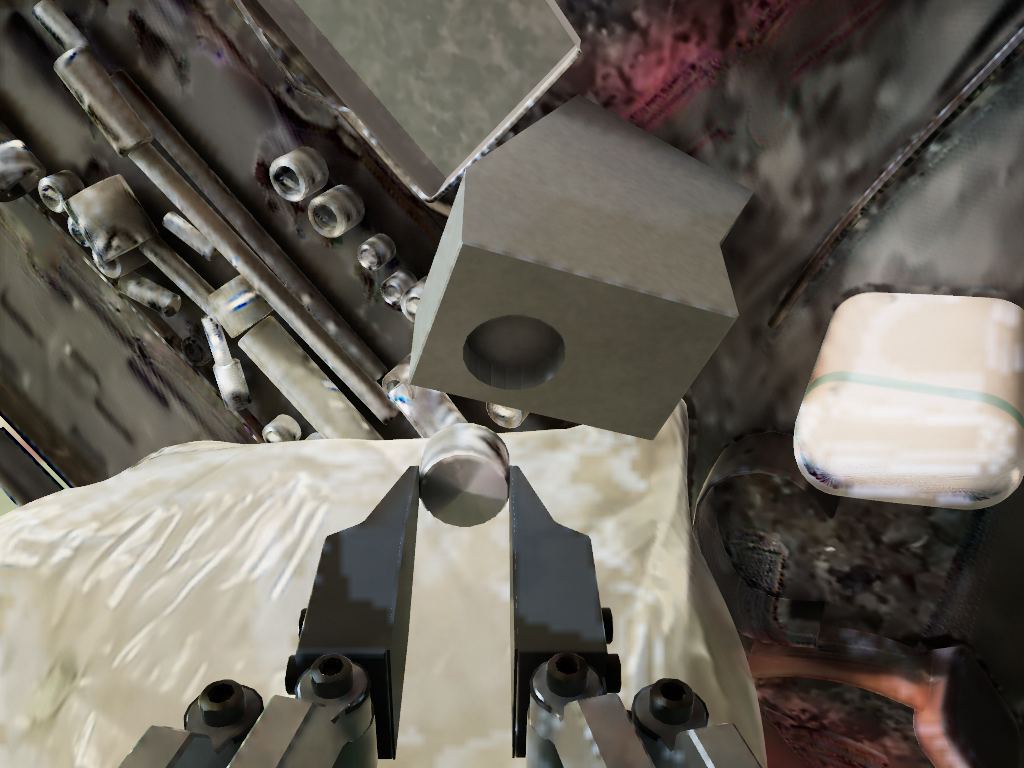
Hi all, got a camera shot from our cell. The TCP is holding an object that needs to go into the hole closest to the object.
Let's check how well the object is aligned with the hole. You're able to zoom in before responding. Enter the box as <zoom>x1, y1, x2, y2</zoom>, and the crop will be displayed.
<zoom>350, 270, 630, 550</zoom>
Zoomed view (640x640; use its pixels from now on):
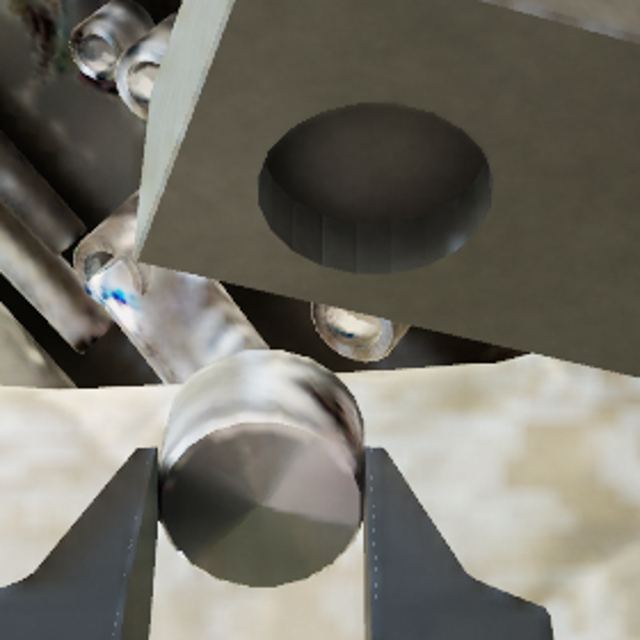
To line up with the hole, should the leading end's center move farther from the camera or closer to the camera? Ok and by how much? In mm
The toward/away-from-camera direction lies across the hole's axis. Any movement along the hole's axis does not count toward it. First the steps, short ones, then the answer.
Leading end at x=264, y=432, hole at x=375, y=192
Gap along the axis ≈ 24.1 mm
Pushed straight in, it lands at x=272, y=245
Its miss has a component of 55.2 px farther from the camera
Scale that way ≈ 7.31 px/mm
Offset = 55.2 / 7.31 = 7.6 mm
Answer: closer, 7.6 mm
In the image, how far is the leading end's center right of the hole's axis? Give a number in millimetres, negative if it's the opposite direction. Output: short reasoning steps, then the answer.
Leading end at x=264, y=432, hole at x=375, y=192
Gap along the axis ≈ 24.1 mm
Pushed straight in, it lands at x=272, y=245
Its miss has a component of 101.9 px left
Scale that way ≈ 10.2 px/mm
Offset = 101.9 / 10.2 = 10.0 mm
Answer: -10.0
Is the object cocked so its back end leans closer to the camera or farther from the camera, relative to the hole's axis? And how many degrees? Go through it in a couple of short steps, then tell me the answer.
If it were straight, the object would be seen about 50° from end-on
It's seen about 32° from end-on
Its back end leans 50 - 32 = 18° closer to the camera, so its leading end points farther from the camera
Answer: closer, 18 deg
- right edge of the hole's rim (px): x=494, y=194
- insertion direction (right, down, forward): [0.00, -0.71, 0.70]
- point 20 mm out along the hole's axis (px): x=376, y=345
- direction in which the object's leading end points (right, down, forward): [-0.02, -0.46, 0.89]
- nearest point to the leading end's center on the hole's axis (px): x=377, y=379
